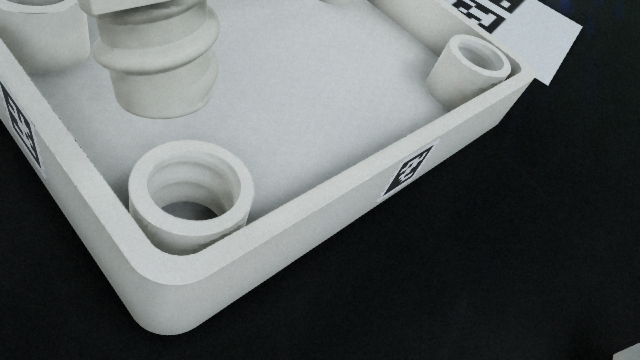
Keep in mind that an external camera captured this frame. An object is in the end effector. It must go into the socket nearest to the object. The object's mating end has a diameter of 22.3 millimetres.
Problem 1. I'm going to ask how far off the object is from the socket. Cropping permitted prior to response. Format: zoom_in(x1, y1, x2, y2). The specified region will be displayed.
zoom_in(0, 0, 310, 310)
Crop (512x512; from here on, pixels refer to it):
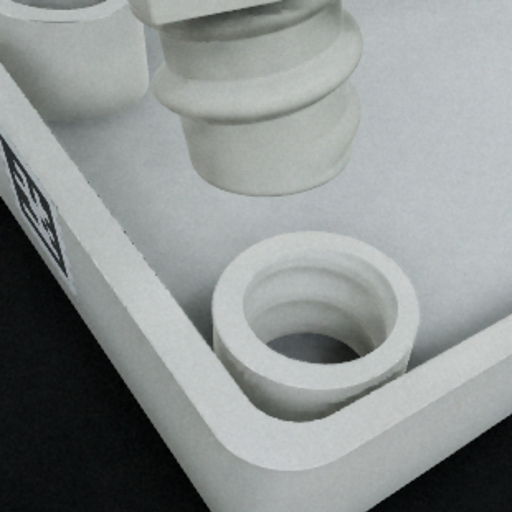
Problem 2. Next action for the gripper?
Swing the object's upper end 10 degrees right and 9 degrees to the near side, pivoting on its lower end. Move the object 8.4 mm right and 0.6 mm to the far side. Then push it straight in.
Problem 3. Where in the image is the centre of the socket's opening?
(323, 302)
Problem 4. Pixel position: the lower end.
(274, 156)
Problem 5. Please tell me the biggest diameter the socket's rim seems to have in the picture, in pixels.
153
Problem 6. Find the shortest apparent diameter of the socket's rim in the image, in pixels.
115
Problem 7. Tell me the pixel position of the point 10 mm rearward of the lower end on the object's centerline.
(263, 85)
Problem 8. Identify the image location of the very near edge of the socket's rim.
(319, 364)
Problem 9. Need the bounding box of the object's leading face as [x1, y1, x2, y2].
[192, 118, 354, 201]
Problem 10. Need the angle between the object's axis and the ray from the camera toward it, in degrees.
59
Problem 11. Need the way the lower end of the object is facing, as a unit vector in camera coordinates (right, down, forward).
[-0.09, 0.74, 0.67]
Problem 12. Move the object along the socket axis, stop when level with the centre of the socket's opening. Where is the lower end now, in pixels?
(268, 301)
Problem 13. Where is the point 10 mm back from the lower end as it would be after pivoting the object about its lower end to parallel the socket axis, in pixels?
(277, 93)
